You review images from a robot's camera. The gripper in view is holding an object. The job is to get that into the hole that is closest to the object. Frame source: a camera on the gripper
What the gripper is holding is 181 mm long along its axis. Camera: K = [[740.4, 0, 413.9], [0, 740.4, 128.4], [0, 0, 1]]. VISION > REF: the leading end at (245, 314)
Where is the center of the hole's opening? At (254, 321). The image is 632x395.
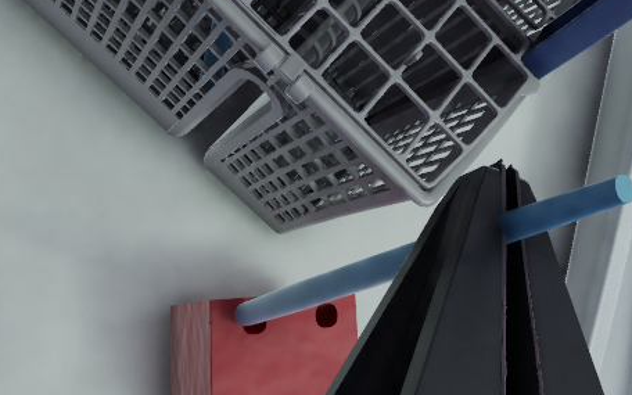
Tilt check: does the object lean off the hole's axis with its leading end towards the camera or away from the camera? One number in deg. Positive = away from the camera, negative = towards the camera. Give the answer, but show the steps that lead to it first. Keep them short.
If it were straight, the object would be seen about 18° from end-on
It's seen about 15° from end-on
Its tail end leans 18 - 15 = 3° towards the camera, so its leading end points away from the camera
Final answer: 3

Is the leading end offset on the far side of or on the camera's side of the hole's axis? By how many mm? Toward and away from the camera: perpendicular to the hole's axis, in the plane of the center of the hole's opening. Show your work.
Leading end at (245, 314), hole at (254, 321)
Gap along the axis ≈ 4.1 mm
Pushed straight in, it lands at (242, 314)
Its miss has a component of 12.6 px towards the camera
Scale that way ≈ 2.93 px/mm
Offset = 12.6 / 2.93 = 4.3 mm
Final answer: 4.3 mm to the camera's side

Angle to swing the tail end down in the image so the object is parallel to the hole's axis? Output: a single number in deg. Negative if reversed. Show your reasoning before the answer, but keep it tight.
Leading end at (245, 314)
50 mm back along its center line: (292, 299)
If it were straight, that would be at (304, 309)
The difference has a component of 11.6 px up in the image
At about 3.79 px/mm, that's 11.6 / 3.79 = 3.1 mm
Its tail end leans asin(3.1 / 50) = 4° that way, so its leading end points down in the image
Final answer: 4
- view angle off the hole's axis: 19 deg
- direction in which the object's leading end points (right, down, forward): [-0.44, 0.30, 0.85]
